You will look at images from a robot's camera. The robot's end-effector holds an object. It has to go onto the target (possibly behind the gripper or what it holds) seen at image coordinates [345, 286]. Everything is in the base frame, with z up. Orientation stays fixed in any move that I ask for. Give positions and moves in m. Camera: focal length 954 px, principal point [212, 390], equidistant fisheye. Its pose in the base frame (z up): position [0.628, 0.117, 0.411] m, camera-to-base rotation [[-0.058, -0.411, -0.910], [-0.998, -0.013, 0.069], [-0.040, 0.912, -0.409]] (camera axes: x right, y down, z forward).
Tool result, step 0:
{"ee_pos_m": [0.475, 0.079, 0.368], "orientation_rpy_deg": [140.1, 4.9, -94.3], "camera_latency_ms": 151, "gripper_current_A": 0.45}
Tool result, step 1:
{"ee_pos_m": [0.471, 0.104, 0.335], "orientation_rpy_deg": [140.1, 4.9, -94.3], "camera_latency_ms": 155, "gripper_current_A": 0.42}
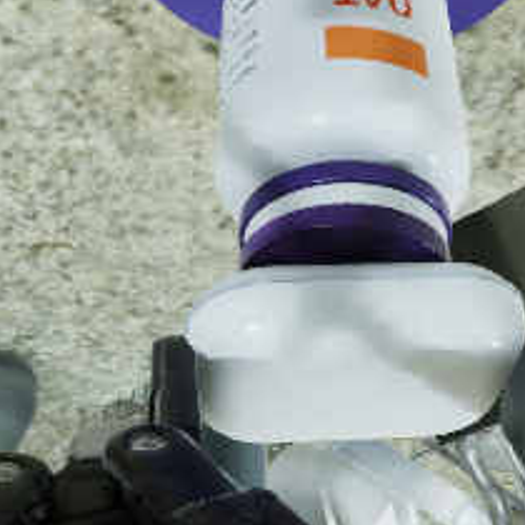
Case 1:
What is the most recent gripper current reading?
0.42 A

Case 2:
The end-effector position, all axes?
[0.471, 0.104, 0.335]

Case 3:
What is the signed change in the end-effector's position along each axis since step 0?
[-0.004, 0.025, -0.033]
